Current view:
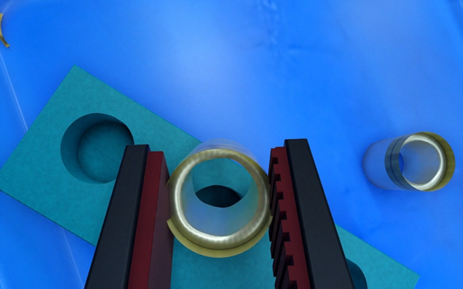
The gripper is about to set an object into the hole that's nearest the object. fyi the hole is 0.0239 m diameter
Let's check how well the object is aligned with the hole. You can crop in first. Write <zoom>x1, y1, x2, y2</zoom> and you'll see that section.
<zoom>80, 29, 340, 289</zoom>
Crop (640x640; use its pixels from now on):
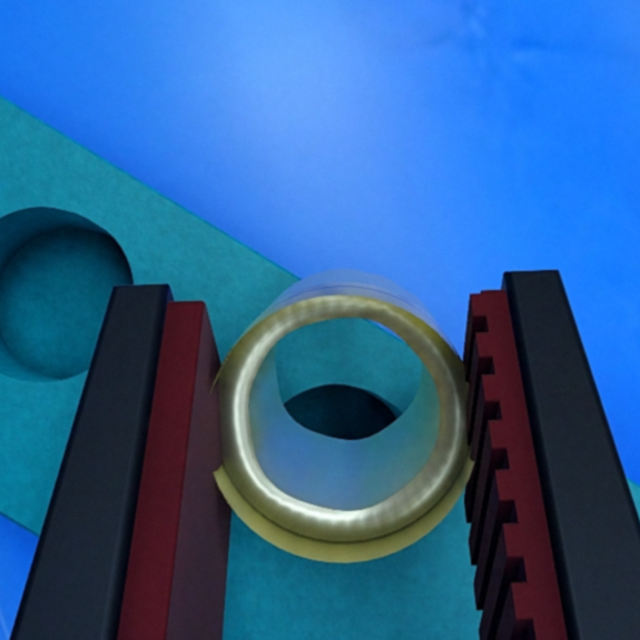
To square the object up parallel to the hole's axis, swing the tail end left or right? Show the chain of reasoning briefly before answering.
Leading end at [347, 366]
30 mm back along its center line: [342, 430]
If it were straight, that would be at [372, 365]
The difference has a component of 29.2 px left
At about 11.86 px/mm, that's 29.2 / 11.86 = 2.5 mm
Its tail end leans asin(2.5 / 30) = 5° that way, so its leading end points right
Final answer: right
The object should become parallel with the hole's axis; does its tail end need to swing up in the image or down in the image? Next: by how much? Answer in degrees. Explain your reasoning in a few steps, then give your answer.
Leading end at [347, 366]
30 mm back along its center line: [342, 430]
If it were straight, that would be at [372, 365]
The difference has a component of 65.1 px down in the image
At about 11.96 px/mm, that's 65.1 / 11.96 = 5.4 mm
Its tail end leans asin(5.4 / 30) = 10° that way, so its leading end points up in the image
Final answer: up, 10°
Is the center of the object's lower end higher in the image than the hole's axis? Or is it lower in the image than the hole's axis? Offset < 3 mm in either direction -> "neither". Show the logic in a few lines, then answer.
Leading end at [347, 366], hole at [338, 471]
Gap along the axis ≈ 17.8 mm
Pushed straight in, it lands at [338, 366]
Its miss has a component of 105.3 px up in the image
Scale that way ≈ 7.32 px/mm
Offset = 105.3 / 7.32 = 14.4 mm
Final answer: higher
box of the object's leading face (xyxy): [249, 268, 446, 462]
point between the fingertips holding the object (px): [342, 386]
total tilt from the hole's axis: 11°
